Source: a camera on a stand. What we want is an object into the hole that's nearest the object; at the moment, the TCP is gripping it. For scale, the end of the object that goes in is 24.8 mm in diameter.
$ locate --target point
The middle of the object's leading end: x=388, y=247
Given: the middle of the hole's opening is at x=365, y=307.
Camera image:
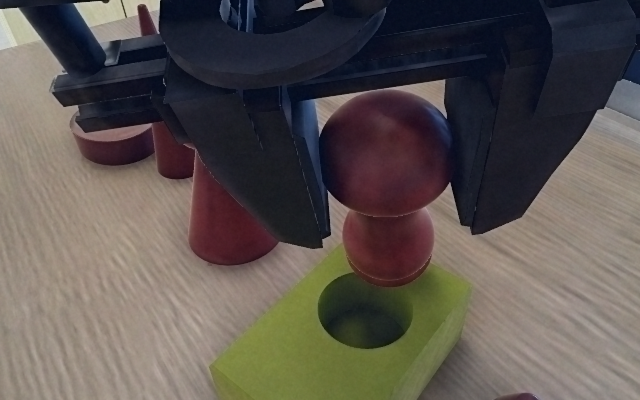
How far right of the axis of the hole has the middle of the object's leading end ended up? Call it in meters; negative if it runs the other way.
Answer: 0.0057
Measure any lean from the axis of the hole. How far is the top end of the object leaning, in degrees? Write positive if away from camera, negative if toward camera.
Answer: -20°
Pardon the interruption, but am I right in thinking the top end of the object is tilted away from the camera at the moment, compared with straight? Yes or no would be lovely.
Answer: No
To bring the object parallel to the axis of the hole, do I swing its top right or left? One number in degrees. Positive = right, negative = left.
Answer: 3
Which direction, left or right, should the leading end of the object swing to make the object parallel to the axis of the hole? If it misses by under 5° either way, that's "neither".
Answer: neither
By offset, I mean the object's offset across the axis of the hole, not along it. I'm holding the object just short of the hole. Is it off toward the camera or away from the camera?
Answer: It's off away from the camera.
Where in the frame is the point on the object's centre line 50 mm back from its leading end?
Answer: x=385, y=141
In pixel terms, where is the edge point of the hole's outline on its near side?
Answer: x=362, y=348
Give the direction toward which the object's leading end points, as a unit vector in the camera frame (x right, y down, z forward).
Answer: [0.13, 0.50, 0.85]
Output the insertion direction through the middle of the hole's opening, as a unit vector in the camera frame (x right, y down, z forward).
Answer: [0.04, 0.76, 0.65]
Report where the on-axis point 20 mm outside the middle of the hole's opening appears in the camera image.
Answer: x=366, y=257
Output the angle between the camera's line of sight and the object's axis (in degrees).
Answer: 25°
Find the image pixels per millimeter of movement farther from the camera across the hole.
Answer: 2.9
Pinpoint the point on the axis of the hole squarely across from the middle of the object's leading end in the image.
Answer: x=365, y=284
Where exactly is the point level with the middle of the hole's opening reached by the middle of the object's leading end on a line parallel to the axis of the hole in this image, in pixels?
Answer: x=386, y=270
